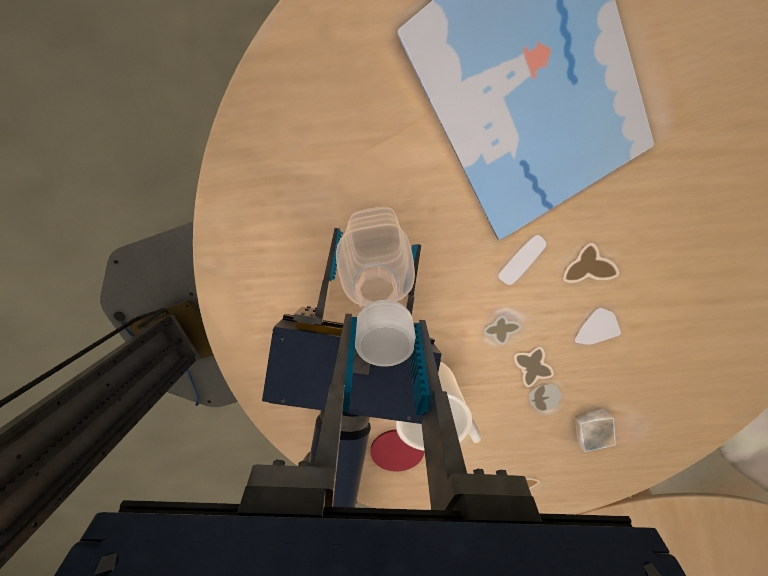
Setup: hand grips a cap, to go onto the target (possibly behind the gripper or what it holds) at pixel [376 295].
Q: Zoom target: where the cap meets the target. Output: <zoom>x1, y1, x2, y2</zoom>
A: <zoom>320, 230, 450, 360</zoom>
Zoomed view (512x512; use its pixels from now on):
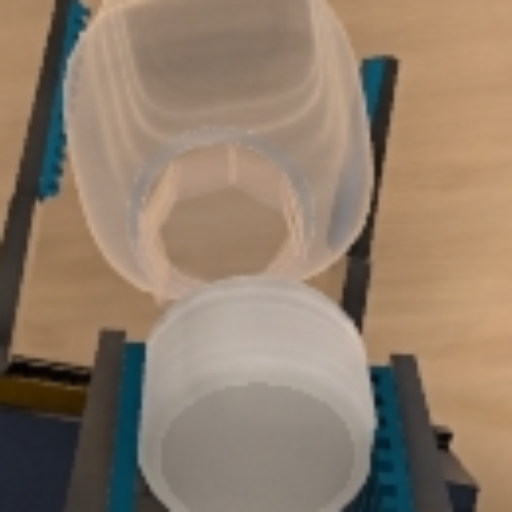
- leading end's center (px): (253, 357)
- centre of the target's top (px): (223, 258)
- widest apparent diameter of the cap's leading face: 213 px
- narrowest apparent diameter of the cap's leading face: 168 px
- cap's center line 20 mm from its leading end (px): (256, 450)
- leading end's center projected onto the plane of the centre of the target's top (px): (250, 302)
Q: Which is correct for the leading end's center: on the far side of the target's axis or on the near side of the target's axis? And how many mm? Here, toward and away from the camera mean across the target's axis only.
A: far side, 8 mm
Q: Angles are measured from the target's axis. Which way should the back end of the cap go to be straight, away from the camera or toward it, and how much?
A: Toward the camera, 11 degrees.
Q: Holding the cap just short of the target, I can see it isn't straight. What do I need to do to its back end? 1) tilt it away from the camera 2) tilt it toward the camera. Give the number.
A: 2
